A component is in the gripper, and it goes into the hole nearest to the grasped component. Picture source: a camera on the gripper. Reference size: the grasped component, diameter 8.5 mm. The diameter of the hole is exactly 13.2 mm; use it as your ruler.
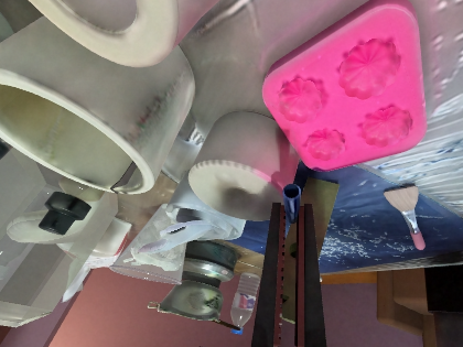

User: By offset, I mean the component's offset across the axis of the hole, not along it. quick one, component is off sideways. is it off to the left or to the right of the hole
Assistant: to the left

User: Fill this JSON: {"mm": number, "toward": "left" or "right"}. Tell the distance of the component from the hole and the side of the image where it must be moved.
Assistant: {"mm": 4.4, "toward": "right"}

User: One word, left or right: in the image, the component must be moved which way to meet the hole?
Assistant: right

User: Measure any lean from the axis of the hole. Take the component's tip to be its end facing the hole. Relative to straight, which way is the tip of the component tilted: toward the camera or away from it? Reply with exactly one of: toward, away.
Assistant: away

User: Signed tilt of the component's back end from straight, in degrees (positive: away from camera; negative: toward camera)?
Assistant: -8°

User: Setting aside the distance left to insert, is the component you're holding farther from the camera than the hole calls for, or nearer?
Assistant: Farther

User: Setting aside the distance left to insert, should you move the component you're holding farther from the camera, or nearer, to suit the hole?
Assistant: Nearer

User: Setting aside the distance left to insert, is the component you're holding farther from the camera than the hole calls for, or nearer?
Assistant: Farther
